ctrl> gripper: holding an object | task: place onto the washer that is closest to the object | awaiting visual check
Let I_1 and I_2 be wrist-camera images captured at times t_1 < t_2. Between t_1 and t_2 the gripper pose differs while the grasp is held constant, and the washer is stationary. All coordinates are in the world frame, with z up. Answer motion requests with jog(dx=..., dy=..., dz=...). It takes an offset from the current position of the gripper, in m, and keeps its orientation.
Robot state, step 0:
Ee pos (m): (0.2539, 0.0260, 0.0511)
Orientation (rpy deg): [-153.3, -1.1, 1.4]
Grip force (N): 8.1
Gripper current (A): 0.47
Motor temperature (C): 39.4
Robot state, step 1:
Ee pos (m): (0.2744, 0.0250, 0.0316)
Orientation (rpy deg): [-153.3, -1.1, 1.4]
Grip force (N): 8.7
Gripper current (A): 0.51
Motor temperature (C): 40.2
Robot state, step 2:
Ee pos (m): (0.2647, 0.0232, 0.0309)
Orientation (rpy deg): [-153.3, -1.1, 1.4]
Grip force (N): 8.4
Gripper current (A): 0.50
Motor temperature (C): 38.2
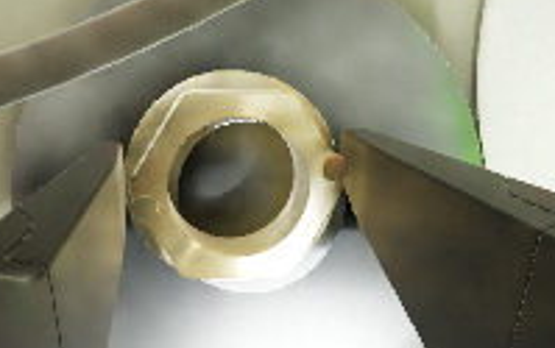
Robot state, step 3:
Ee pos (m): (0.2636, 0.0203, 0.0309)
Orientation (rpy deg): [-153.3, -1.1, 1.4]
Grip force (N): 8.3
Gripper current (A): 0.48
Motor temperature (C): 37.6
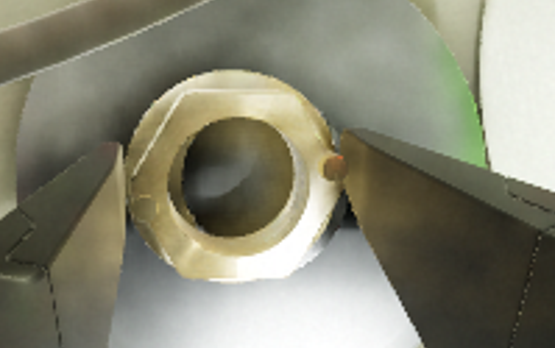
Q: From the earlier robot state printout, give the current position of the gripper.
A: (0.2636, 0.0203, 0.0309)
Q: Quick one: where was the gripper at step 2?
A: (0.2647, 0.0232, 0.0309)
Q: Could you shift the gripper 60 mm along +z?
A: jog(dx=0.0000, dy=0.0000, dz=0.0600)
